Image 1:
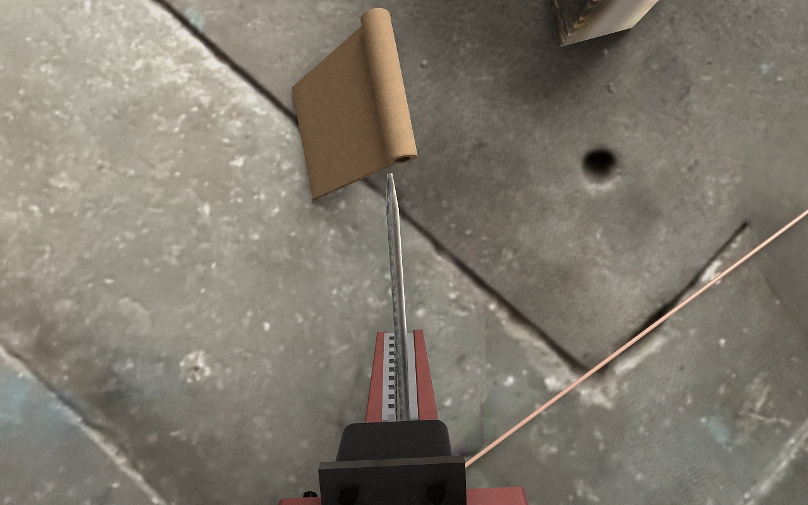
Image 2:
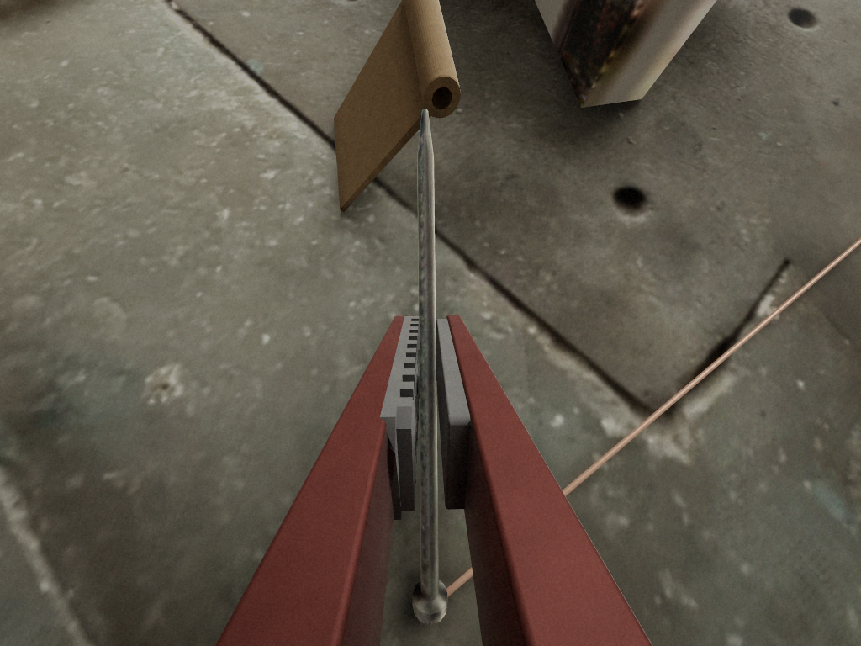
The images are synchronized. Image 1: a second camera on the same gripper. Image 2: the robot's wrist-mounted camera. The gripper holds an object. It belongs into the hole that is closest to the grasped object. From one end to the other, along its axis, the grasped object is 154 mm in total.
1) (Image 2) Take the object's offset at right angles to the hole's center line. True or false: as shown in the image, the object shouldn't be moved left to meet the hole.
True

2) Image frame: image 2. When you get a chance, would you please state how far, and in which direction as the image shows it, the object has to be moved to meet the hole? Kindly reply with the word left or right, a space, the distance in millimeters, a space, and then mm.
right 5.9 mm

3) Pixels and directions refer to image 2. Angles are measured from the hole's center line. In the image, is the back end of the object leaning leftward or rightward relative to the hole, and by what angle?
Leftward, 11°

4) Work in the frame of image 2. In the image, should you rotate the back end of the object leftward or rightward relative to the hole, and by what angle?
Rightward, 11°

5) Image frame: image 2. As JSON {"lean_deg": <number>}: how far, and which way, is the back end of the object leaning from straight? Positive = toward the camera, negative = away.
{"lean_deg": -13}

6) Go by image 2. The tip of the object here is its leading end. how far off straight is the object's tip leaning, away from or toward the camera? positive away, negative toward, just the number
-13°

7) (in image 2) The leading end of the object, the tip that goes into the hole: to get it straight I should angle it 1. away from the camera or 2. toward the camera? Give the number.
1
